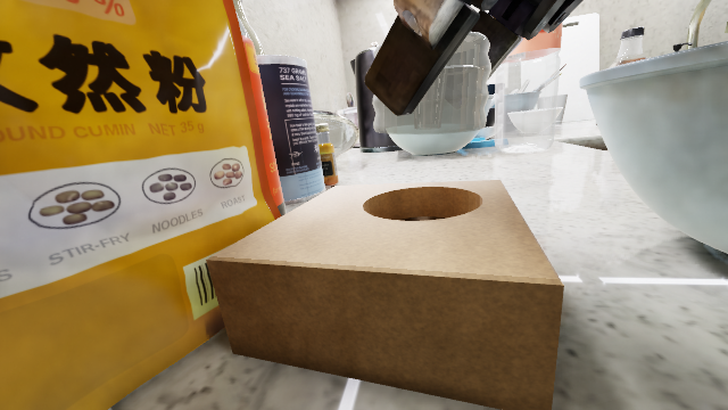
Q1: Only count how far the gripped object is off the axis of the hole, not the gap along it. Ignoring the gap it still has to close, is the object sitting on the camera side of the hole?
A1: No
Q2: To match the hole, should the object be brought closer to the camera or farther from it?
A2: Closer
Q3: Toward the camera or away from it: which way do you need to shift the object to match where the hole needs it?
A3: Toward
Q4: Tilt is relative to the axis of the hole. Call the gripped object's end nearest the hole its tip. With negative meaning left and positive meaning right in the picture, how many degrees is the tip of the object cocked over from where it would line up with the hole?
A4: -4°
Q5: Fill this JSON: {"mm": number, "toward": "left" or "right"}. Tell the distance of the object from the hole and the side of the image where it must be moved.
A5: {"mm": 4.5, "toward": "left"}
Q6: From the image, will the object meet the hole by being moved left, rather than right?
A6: Yes
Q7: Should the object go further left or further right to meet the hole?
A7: left
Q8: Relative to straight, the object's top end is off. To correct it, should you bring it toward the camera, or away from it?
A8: away
